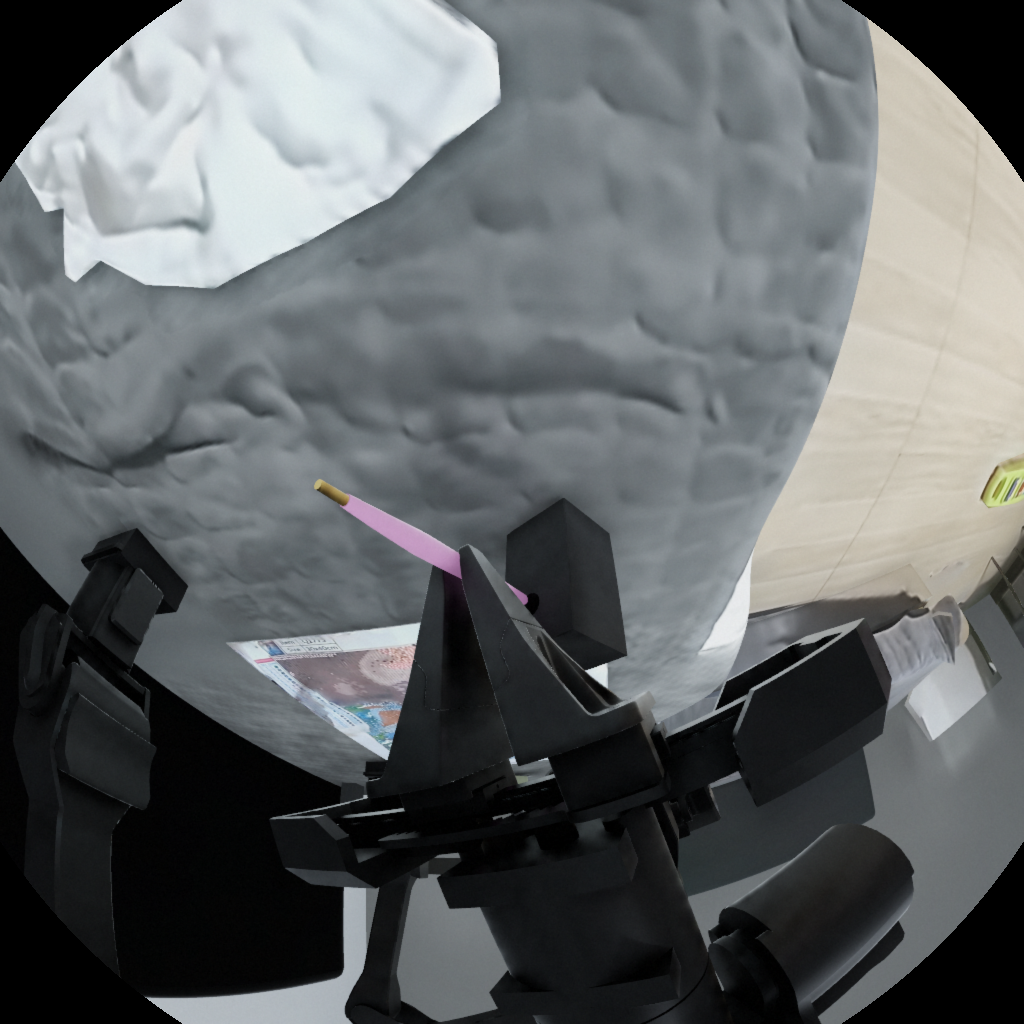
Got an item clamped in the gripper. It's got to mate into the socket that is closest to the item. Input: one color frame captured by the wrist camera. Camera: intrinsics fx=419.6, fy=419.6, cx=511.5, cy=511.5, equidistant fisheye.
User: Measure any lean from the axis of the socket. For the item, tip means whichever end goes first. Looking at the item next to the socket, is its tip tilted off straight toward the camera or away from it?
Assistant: Its tip is tilted off away from the camera.
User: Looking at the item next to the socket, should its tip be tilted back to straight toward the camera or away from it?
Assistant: Its tip should be tilted back toward the camera.
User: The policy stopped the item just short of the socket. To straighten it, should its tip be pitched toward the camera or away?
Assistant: Its tip should be pitched toward the camera.
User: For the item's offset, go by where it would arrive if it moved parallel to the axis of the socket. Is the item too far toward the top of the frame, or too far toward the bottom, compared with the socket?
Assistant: Too far toward the top
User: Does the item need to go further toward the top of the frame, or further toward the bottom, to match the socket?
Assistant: Further toward the bottom
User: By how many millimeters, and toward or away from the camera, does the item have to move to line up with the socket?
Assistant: 4 mm toward the camera.
